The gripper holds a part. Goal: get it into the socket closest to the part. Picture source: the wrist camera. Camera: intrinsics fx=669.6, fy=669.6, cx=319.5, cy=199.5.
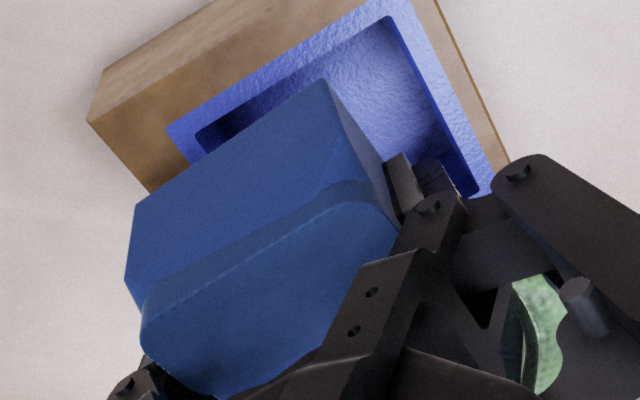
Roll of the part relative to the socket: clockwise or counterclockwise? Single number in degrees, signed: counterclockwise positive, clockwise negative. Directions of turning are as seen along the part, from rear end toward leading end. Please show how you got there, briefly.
Across its leading end, its midline runs from (201,277) to (386,163)
Matched to the socket, that would run from (197,273) to (389,168)
So it's rolled about 4° counterclockwise
So: 4

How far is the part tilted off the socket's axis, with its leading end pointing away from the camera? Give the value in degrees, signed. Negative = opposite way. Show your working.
If it were straight, the part would be seen about 35° from end-on
It's seen about 36° from end-on
Its rear end leans 36 - 35 = 1° away from the camera, so its leading end points toward the camera
So: -1

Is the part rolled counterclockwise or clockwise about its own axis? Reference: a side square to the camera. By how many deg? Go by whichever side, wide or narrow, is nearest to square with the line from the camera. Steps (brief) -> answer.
Across its leading end, its midline runs from (201,277) to (386,163)
Square to the camera, that would run from (180,243) to (399,202)
So it's rolled about 26° counterclockwise
So: counterclockwise, 26°

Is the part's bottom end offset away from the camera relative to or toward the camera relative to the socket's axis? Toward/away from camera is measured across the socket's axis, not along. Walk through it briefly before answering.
Leading end at (290,222), socket at (342,164)
Gap along the axis ≈ 14.1 mm
Pushed straight in, it lands at (286,196)
Its miss has a component of 17.2 px away from the camera
Scale that way ≈ 2.79 px/mm
Offset = 17.2 / 2.79 = 6.2 mm
So: away
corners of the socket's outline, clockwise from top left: (186,134), (390,13), (481,191), (304,284)
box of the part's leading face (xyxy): [126, 74, 438, 337]
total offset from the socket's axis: 19.9 mm
